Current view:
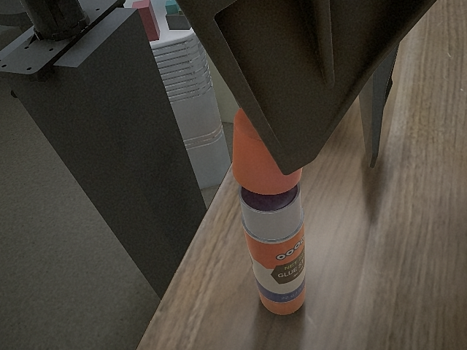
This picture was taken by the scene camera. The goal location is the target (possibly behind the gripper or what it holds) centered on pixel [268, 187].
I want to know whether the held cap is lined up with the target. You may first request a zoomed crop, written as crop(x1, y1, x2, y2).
crop(210, 120, 330, 240)
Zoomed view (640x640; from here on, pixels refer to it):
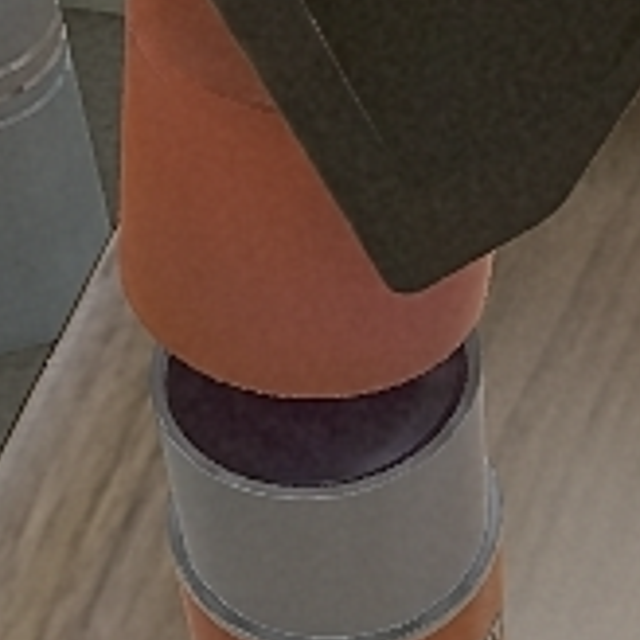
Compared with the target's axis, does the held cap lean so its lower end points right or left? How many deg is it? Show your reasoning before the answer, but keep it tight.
Lower end at (302, 262)
10 mm back along its center line: (312, 160)
If it were straight, that would be at (289, 167)
The difference has a component of 23.3 px right
At about 14.36 px/mm, that's 23.3 / 14.36 = 1.6 mm
Its top leans asin(1.6 / 10) = 9° that way, so its lower end points left
Answer: 9 degrees left
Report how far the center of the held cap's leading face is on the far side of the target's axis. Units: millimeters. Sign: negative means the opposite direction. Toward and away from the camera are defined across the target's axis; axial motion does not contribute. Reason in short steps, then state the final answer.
Lower end at (302, 262), target at (313, 361)
Gap along the axis ≈ 5.0 mm
Pushed straight on, it lands at (307, 307)
Its miss has a component of 54.2 px away from the camera
Scale that way ≈ 10.28 px/mm
Offset = 54.2 / 10.28 = 5.3 mm
Answer: 5.3
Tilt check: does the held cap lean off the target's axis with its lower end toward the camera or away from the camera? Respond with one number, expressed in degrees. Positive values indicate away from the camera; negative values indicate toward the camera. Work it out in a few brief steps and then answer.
If it were straight, the held cap would be seen about 42° from end-on
It's seen about 46° from end-on
Its top leans 46 - 42 = 4° away from the camera, so its lower end points toward the camera
Answer: -4
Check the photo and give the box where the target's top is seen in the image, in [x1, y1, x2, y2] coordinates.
[148, 237, 482, 498]
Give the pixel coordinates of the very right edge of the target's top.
(482, 340)
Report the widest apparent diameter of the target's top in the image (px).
334
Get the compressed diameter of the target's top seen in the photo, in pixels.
258
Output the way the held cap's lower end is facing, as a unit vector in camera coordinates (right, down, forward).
[-0.01, 0.71, 0.71]
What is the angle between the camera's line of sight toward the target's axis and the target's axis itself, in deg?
39
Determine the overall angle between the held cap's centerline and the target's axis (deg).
10
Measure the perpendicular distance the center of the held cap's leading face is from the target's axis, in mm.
5.3
